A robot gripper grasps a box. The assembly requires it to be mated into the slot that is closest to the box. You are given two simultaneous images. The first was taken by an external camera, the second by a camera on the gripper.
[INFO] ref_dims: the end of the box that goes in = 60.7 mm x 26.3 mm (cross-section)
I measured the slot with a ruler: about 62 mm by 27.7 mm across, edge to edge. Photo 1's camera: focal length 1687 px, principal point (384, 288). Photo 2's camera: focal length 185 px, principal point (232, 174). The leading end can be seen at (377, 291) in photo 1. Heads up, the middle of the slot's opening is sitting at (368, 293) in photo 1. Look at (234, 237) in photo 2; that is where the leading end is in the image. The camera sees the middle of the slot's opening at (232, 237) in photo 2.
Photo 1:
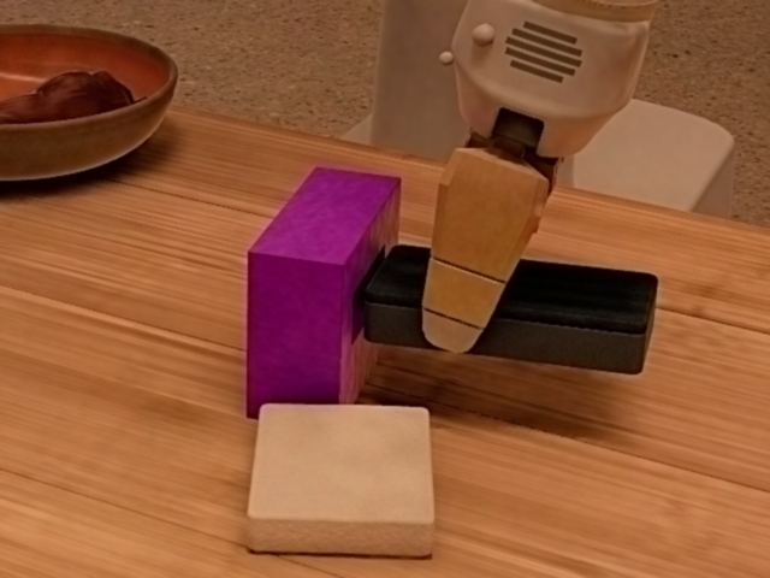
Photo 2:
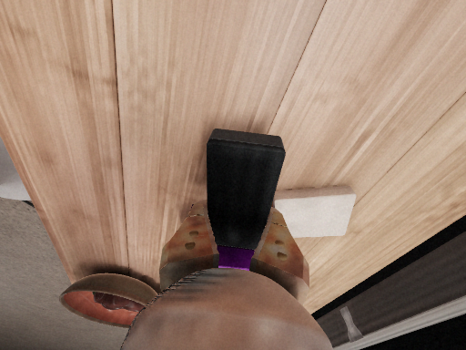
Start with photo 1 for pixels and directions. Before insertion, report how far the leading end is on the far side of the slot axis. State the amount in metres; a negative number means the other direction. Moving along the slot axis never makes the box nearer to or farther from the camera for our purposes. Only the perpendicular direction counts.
-0.003
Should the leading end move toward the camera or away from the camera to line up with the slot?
away
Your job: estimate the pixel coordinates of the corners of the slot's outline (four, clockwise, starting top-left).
(385, 242), (383, 293), (351, 347), (353, 293)
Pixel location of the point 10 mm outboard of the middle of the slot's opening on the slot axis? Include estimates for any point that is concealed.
(388, 296)
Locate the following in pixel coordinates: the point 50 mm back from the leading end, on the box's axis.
(479, 303)
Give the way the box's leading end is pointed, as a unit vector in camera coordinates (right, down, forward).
[-0.97, -0.12, 0.20]
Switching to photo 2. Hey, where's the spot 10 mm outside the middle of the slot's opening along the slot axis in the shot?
(233, 232)
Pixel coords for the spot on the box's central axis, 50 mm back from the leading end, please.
(238, 209)
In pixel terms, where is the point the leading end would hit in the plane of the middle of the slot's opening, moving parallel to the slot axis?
(234, 240)
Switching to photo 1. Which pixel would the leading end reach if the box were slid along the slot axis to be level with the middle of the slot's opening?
(367, 289)
